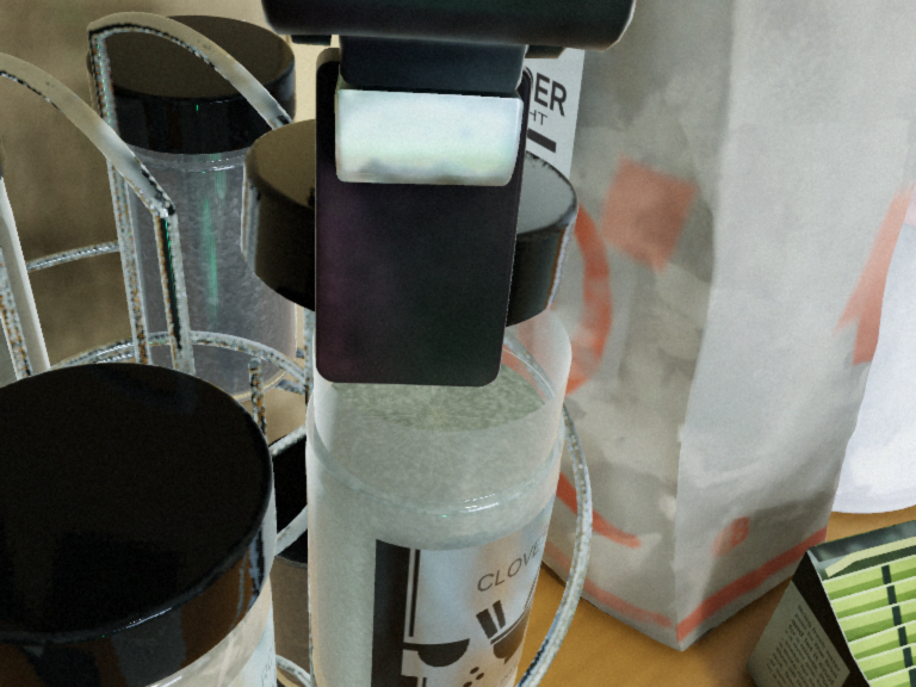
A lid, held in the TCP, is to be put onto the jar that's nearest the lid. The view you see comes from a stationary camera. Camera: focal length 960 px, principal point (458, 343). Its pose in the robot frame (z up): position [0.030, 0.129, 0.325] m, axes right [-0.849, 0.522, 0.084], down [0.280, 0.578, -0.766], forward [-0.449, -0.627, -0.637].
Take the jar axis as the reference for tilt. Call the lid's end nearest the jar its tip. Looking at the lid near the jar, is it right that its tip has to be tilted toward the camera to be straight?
No
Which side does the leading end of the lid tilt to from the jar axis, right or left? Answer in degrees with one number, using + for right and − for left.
-3.4
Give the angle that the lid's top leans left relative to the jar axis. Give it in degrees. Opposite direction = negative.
-3.4
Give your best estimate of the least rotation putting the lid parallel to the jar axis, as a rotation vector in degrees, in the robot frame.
[-6, 8, 0]
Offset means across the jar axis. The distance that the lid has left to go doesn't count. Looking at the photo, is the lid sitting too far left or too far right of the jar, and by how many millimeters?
Too far left, 6.8 mm
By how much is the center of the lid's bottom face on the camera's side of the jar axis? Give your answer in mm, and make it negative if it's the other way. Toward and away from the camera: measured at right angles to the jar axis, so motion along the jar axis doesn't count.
0.7
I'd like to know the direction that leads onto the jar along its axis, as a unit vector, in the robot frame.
[0.00, 0.00, -1.00]
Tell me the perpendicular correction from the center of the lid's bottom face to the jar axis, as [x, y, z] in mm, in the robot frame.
[-6.1, 3.1, 0.0]
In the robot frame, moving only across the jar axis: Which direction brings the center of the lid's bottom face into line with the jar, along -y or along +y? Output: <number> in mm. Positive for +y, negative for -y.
3.1
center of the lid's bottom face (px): (404, 254)
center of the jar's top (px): (437, 409)
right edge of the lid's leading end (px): (561, 275)
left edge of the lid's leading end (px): (243, 232)
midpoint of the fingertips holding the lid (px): (405, 291)
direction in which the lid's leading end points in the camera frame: [-0.15, 0.85, 0.50]
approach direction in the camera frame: [-0.08, 0.77, 0.64]
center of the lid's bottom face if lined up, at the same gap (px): (452, 255)
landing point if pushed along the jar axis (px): (395, 409)
